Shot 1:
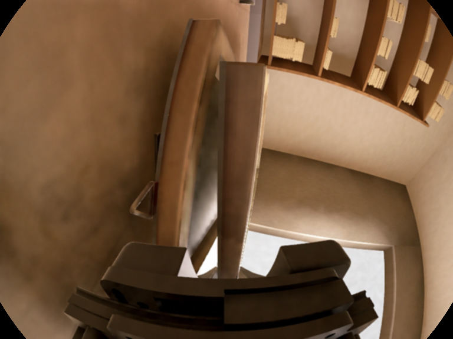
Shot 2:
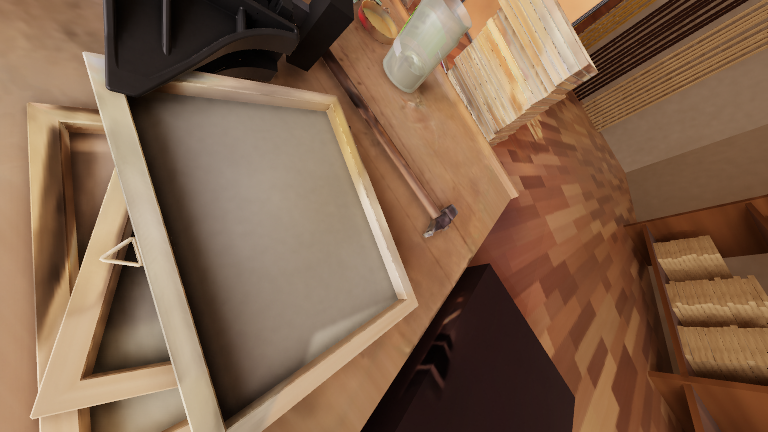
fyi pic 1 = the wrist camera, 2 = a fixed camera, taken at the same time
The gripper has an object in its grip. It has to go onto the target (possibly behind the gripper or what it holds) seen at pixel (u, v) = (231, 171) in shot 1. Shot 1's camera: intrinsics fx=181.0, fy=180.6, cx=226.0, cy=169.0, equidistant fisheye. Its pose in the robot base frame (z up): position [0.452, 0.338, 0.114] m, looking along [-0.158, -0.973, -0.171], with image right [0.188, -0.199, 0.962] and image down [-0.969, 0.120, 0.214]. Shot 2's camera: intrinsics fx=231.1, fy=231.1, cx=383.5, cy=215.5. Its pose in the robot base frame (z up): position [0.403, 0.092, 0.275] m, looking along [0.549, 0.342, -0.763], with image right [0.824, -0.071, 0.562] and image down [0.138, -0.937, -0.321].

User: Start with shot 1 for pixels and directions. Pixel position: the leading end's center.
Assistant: [246, 160]
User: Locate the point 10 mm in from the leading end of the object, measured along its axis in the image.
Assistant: [255, 161]
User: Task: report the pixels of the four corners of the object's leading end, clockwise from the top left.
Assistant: [219, 61], [259, 73], [250, 175], [217, 299]
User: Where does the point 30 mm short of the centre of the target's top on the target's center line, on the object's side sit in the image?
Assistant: [261, 178]
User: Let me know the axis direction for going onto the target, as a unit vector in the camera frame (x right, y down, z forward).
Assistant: [-0.96, -0.21, 0.17]
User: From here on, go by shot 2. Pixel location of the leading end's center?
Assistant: [281, 220]
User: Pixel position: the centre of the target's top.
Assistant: [262, 206]
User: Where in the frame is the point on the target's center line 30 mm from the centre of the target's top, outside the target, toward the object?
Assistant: [269, 190]
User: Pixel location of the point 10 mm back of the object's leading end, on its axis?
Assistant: [285, 216]
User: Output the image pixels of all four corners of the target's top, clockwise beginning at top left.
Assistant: [152, 51], [351, 125], [362, 347], [25, 423]
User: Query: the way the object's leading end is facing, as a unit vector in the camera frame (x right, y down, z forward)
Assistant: [-0.62, 0.31, 0.72]
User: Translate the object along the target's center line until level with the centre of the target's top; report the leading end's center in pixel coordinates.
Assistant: [278, 224]
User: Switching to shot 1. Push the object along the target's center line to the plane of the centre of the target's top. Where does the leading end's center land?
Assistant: [235, 158]
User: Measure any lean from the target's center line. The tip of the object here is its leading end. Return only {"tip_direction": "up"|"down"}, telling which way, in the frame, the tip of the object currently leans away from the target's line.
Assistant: {"tip_direction": "down"}
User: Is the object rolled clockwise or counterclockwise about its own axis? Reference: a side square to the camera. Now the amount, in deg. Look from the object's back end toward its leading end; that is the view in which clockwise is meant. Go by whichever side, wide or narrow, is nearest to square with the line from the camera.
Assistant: Counterclockwise, 27.2°
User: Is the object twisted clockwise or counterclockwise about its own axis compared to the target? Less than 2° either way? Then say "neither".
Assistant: Counterclockwise
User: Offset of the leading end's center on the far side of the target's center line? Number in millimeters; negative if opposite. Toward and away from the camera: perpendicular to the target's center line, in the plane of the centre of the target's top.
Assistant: 11
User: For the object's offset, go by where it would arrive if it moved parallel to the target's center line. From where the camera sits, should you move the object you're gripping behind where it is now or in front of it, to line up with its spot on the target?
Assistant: In front
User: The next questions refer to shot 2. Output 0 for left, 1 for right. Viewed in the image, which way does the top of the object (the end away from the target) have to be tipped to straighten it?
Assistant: 0
